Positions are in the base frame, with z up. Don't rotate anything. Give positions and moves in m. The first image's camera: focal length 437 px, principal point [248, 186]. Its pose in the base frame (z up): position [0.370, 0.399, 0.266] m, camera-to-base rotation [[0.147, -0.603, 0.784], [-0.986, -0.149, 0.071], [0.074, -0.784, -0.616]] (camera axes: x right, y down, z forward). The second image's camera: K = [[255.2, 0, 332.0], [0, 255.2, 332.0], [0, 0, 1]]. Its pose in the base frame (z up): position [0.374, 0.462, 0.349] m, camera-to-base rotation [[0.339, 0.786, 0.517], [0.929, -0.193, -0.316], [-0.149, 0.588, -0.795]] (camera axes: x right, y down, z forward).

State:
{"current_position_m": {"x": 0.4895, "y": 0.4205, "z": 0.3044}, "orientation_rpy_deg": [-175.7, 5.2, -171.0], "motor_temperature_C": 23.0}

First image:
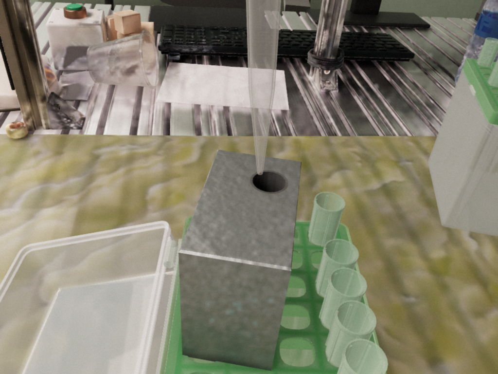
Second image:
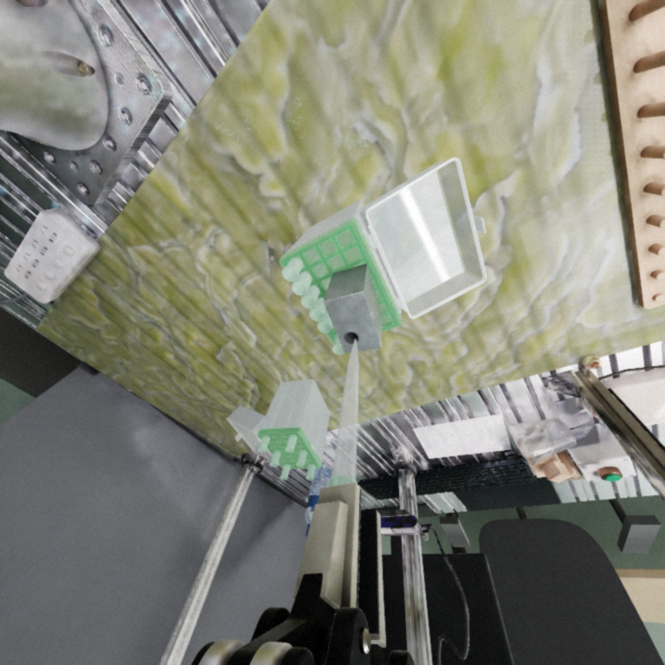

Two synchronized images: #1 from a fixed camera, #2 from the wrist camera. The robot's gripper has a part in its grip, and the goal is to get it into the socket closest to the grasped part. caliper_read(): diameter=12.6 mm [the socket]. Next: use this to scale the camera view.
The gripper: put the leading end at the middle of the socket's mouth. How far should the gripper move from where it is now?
{"x": -0.0012, "y": -0.0039, "z": -0.0024}
